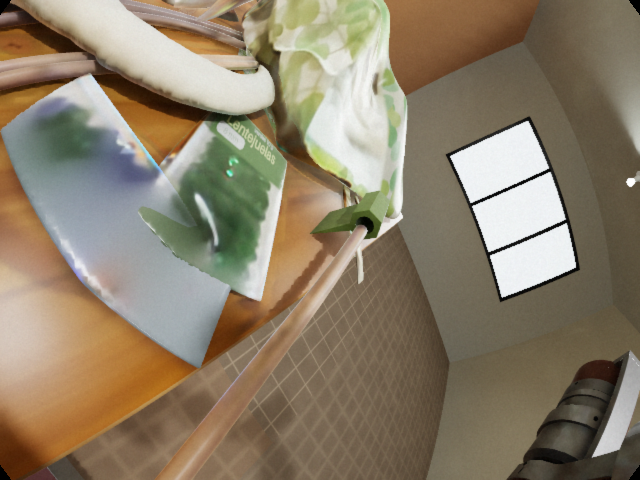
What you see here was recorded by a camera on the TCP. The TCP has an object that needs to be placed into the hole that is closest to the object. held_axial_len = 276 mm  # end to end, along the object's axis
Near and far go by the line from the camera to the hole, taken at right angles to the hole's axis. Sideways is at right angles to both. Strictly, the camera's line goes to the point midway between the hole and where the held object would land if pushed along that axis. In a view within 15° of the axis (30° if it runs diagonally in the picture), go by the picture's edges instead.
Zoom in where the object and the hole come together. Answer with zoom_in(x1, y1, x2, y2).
zoom_in(310, 200, 410, 300)
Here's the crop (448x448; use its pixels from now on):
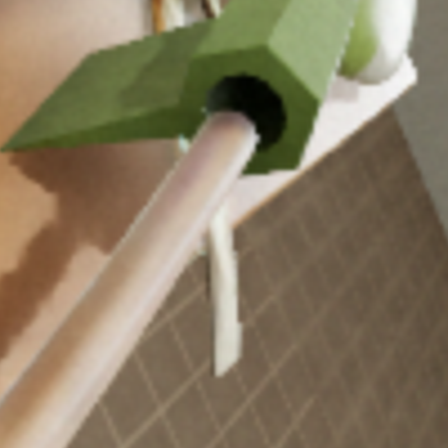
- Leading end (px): (230, 134)
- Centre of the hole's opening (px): (244, 114)
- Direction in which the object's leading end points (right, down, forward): [0.41, -0.46, 0.79]
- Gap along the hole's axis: 4.3 mm
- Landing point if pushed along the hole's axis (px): (236, 123)

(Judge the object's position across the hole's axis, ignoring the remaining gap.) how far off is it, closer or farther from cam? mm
farther, 2.3 mm

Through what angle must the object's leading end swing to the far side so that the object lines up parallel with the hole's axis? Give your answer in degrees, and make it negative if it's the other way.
3.7

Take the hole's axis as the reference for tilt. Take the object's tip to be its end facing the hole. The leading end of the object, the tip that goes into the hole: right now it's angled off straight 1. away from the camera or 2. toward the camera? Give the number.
2

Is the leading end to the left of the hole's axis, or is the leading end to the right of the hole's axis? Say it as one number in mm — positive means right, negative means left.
-0.5

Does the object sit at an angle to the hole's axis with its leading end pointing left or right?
Right
